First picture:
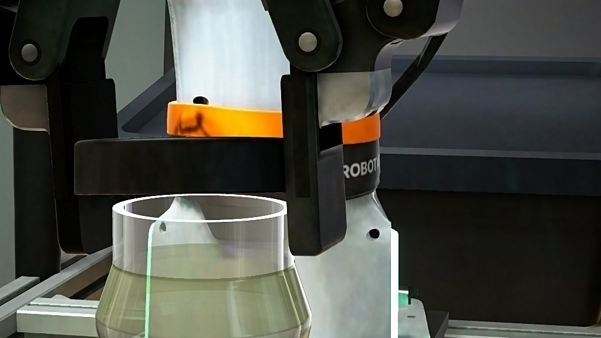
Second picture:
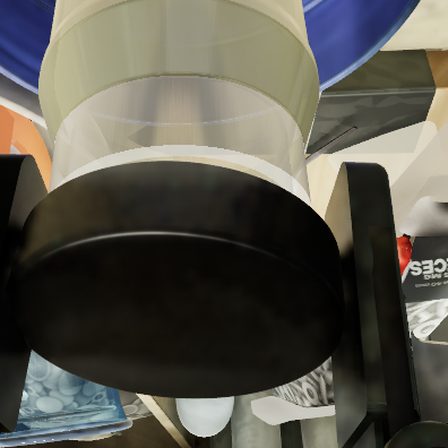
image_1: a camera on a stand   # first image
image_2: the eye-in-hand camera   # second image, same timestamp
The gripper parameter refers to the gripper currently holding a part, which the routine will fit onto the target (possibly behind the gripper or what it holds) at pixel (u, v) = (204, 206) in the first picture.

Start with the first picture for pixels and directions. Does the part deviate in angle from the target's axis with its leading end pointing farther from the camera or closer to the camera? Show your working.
If it were straight, the part would be seen about 82° from end-on
It's seen about 90° from end-on
Its back end leans 90 - 82 = 8° farther from the camera, so its leading end points closer to the camera
Final answer: closer

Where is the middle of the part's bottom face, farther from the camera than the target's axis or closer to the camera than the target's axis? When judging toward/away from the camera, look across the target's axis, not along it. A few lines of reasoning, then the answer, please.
The first picture: leading end at (191, 193), target at (204, 206)
The second picture: leading end at (179, 266), target at (179, 224)
Let g be the gap along the axis, d the offset away from the first picture's camera, and s the offset to the right in the first picture
s ≈ -2.9 mm
In the first picture it looks 2.9 mm out along the axis: 0.99 g + 0.16 d = 2.9
In the second picture it looks 6.8 mm out along the axis: 0.86 g - 0.46 d - 0.21 s = 6.8
Solving: g = 3.9 mm, d = -6.1 mm
Final answer: closer
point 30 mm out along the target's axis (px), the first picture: (204, 71)
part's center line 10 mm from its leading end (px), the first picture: (190, 147)
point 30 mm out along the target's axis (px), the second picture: (179, 427)
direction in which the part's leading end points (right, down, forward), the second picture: [0.06, -0.75, 0.66]
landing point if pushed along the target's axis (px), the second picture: (179, 245)
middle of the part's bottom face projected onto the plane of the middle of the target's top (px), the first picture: (191, 211)
